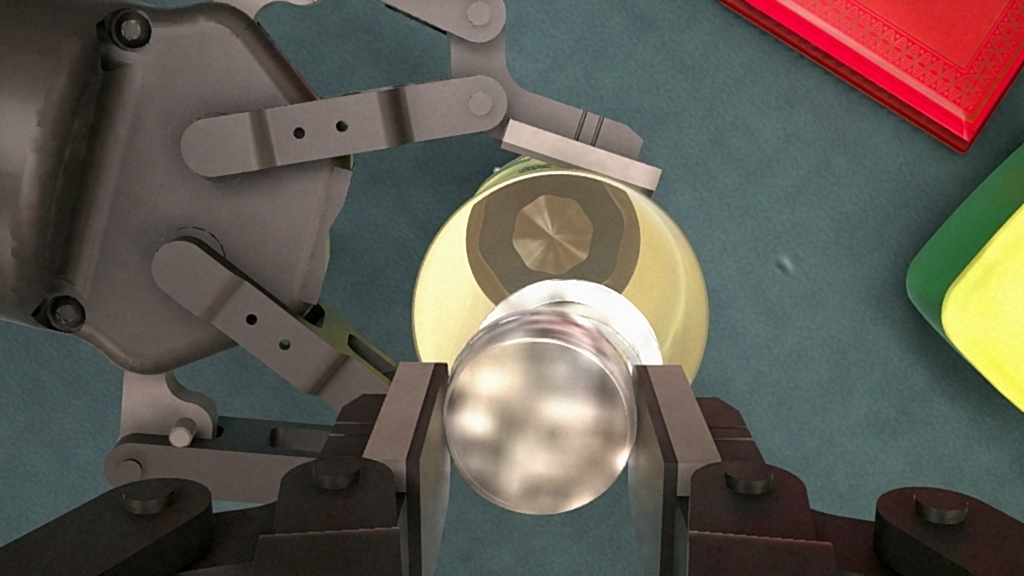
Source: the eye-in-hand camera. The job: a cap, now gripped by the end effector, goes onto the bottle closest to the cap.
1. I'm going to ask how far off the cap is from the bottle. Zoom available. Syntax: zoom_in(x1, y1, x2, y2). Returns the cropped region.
zoom_in(380, 180, 730, 530)
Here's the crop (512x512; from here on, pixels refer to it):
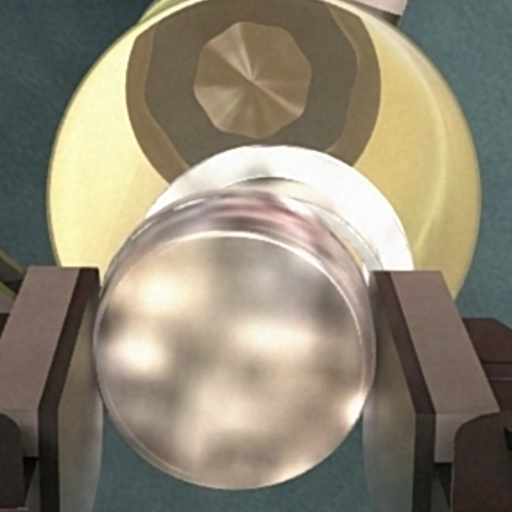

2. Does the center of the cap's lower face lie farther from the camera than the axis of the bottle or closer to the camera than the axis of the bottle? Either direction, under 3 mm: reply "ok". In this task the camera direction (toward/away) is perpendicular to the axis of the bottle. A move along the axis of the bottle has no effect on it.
ok

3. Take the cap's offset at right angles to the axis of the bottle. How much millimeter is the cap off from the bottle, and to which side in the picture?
4.0 mm to the left

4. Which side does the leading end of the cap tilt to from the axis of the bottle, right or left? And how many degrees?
Right, 1°

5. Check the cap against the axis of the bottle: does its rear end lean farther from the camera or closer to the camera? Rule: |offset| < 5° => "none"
none

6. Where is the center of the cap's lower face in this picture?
(234, 320)

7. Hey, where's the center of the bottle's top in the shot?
(272, 313)

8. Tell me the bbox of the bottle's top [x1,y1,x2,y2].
[154, 196, 392, 427]

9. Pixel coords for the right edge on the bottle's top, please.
(393, 304)

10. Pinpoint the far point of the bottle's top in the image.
(281, 428)

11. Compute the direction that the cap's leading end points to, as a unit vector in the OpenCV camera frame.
[0.03, -0.21, 0.98]

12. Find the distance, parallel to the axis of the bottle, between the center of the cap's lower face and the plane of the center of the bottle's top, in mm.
3.5 mm

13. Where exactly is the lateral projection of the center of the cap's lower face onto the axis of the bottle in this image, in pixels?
(274, 322)

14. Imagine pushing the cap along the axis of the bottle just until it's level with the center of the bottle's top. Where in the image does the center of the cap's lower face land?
(233, 311)

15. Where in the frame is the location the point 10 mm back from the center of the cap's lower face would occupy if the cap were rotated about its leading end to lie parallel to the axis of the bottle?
(235, 348)
